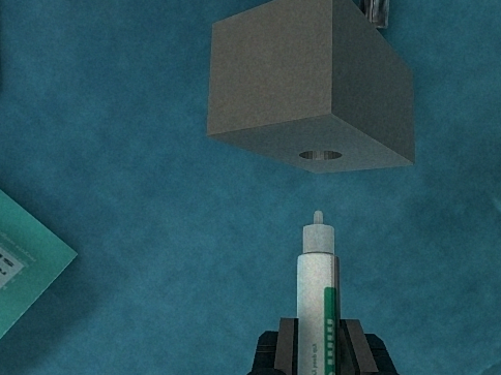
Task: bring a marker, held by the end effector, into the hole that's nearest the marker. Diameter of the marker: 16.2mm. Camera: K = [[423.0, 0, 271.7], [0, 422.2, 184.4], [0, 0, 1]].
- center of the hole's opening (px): (320, 155)
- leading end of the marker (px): (318, 210)
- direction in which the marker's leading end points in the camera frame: [0.03, -0.94, 0.35]
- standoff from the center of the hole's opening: 21.9 mm
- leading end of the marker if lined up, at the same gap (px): (319, 209)
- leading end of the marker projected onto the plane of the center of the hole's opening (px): (319, 157)

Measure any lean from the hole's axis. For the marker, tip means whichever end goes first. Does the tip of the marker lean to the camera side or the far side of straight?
It leans to the far side, by 11.6°.

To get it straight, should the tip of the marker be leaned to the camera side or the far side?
Lean it 11.6° to the camera side.

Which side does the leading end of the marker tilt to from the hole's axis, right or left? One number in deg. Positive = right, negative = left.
-0.9
